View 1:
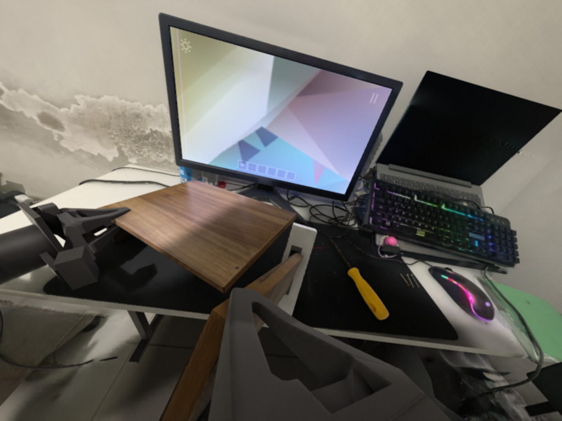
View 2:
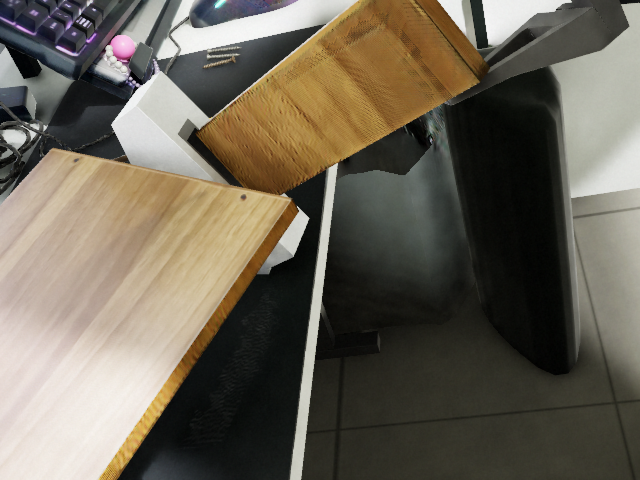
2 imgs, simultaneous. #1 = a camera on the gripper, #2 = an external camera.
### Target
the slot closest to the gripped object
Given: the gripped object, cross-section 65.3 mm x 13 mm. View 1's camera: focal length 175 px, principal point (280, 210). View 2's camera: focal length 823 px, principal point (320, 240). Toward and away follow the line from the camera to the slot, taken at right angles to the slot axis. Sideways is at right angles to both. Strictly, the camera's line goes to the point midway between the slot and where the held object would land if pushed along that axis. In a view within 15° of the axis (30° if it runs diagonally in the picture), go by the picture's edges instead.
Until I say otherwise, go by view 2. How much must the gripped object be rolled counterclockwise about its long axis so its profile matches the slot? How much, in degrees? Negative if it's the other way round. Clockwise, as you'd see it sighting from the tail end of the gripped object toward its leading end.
9
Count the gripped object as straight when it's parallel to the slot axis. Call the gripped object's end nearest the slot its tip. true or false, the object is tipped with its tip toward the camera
false
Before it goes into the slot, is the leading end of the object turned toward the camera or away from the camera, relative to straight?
away
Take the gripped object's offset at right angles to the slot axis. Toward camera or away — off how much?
2 mm away from the camera.
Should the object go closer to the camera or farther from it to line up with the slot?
Closer
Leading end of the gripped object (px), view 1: (291, 272)
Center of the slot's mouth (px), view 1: (290, 270)
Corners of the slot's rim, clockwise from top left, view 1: (291, 249), (300, 252), (288, 290), (280, 288)
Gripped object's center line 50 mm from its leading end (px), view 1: (282, 281)
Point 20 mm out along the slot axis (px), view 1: (289, 275)
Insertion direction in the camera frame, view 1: [0.10, -0.07, 0.99]
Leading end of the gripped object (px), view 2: (233, 164)
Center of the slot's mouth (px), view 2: (226, 168)
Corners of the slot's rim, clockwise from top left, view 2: (195, 127), (263, 194), (257, 208), (186, 140)
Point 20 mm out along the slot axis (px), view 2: (246, 156)
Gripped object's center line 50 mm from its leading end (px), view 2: (272, 138)
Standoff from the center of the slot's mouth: 5 mm
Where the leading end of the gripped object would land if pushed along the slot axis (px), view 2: (228, 167)
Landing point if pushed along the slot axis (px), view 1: (291, 271)
